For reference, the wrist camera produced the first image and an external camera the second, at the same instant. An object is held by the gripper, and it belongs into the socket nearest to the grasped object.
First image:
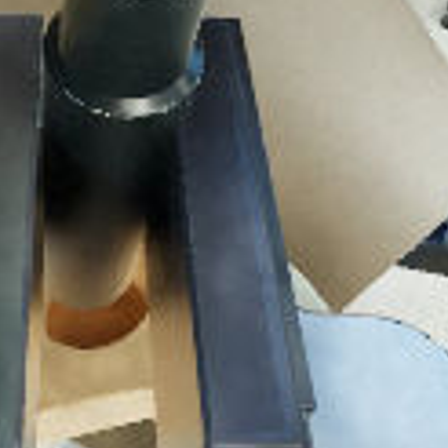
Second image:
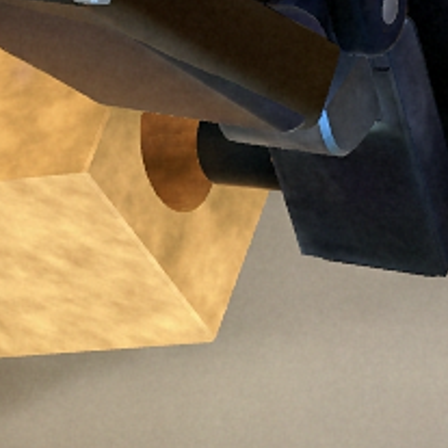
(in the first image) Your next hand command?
Swing the object's tail end 7° left and 5° down in the image, pivoting on its leading end. Then push it straight in.
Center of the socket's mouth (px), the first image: (88, 275)
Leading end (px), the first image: (84, 261)
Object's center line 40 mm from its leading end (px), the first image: (118, 81)
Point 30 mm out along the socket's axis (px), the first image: (71, 196)
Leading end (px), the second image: (222, 138)
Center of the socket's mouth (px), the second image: (179, 143)
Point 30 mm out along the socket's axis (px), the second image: (378, 123)
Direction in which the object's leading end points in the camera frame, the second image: [-0.82, -0.09, 0.56]
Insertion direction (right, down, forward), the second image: [-0.84, 0.06, 0.54]
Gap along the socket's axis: 6.5 mm
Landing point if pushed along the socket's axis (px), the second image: (179, 143)
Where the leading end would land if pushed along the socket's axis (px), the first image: (87, 274)
